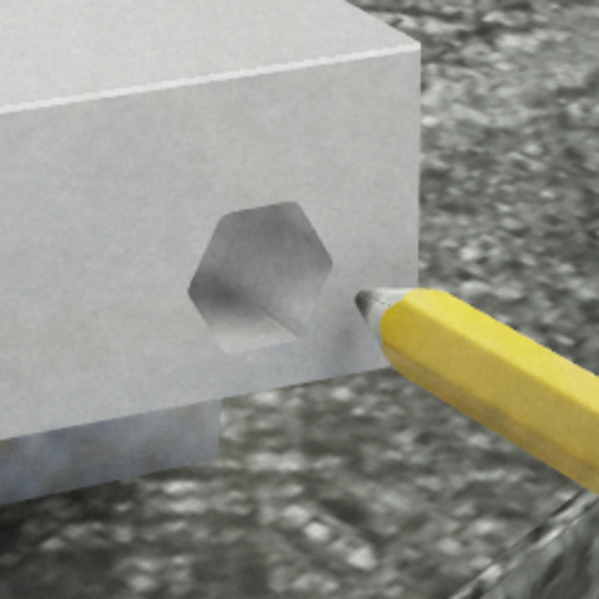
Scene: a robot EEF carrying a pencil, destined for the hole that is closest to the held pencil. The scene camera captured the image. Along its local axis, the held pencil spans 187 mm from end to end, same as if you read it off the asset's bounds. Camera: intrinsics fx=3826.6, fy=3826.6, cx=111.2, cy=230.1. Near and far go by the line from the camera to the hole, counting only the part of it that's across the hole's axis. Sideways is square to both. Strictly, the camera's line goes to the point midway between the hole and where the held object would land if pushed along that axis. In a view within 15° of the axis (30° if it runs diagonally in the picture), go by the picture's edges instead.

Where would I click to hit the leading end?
(362, 298)
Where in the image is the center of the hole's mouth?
(261, 277)
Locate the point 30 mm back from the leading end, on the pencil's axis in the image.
(532, 397)
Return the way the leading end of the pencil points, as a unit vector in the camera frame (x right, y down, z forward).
[-0.38, -0.24, 0.90]
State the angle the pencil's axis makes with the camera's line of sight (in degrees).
30.1 degrees
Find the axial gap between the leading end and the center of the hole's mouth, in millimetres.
2.1 mm
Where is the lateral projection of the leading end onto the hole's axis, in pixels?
(272, 285)
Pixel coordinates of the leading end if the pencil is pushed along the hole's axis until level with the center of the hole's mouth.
(351, 290)
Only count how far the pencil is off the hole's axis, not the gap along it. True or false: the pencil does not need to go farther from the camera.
True
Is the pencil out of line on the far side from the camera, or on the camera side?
On the far side from the camera, 8.1 mm.
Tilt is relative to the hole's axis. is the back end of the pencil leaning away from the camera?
no
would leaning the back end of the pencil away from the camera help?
yes
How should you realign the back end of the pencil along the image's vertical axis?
Tilt it down
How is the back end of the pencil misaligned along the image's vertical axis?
Tilted up
